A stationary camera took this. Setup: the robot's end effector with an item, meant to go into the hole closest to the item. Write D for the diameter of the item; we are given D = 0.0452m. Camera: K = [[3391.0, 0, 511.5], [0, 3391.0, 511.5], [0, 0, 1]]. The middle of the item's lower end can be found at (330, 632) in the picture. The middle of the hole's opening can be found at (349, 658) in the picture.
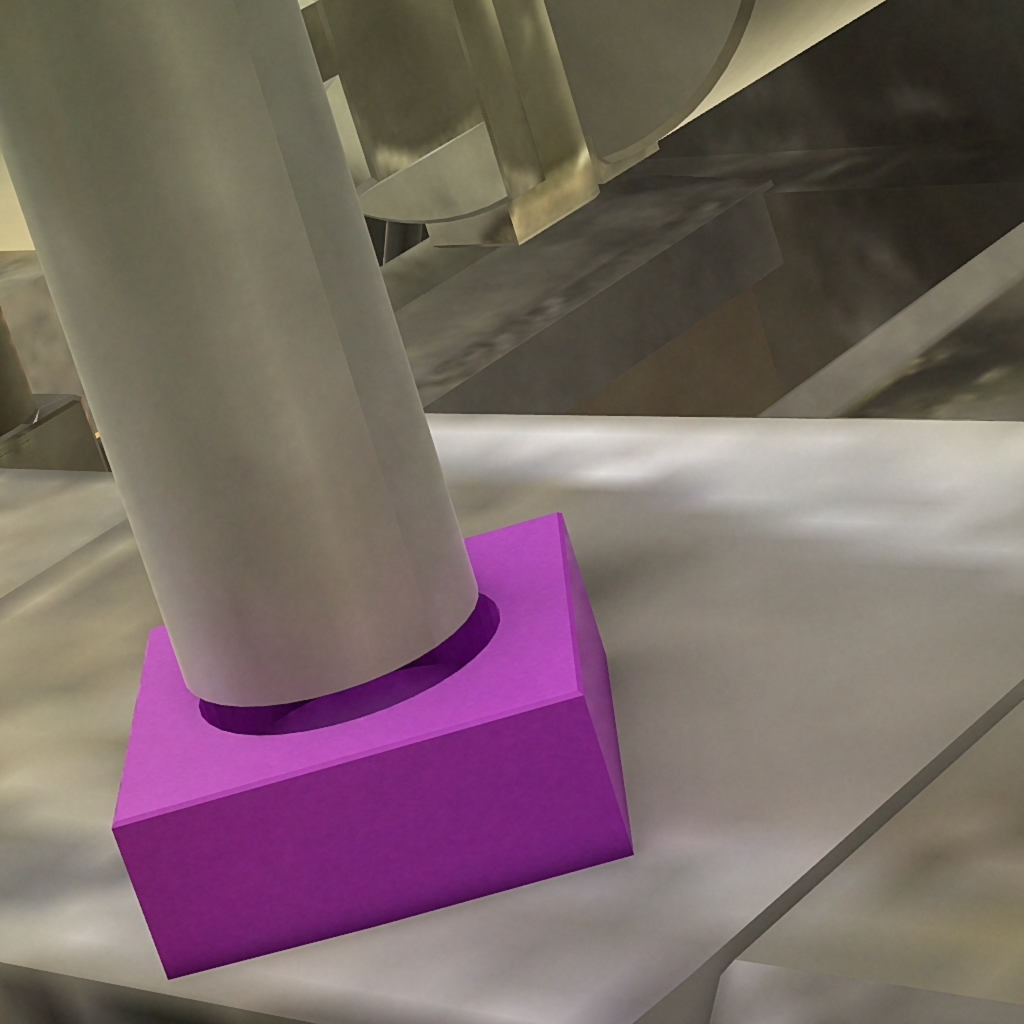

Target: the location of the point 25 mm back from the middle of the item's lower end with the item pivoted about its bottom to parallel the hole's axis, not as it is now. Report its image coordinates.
(278, 479)
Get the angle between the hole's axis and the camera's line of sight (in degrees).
69
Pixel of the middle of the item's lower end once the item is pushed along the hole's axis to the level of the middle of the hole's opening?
(337, 651)
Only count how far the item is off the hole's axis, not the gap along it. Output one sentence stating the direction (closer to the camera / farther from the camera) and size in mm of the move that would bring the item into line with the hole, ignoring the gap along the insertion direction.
Move it 4 mm closer to the camera.
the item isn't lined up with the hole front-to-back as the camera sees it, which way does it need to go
forward, toward the camera
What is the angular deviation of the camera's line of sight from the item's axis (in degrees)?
68
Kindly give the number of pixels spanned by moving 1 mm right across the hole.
6.8
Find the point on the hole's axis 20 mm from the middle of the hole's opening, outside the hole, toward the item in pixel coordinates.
(307, 536)
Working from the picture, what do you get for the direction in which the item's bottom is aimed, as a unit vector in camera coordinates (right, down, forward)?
[0.27, 0.90, 0.35]
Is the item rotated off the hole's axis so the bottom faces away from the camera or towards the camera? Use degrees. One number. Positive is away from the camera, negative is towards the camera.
+1
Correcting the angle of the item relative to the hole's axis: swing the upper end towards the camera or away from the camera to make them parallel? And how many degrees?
1° away
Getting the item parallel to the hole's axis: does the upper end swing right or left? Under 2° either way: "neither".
neither
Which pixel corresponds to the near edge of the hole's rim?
(368, 715)
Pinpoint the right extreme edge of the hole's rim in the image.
(498, 607)
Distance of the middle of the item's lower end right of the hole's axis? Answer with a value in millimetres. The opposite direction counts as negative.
-1
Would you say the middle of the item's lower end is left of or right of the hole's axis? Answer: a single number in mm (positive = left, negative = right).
+1
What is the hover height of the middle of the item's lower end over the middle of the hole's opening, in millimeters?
3
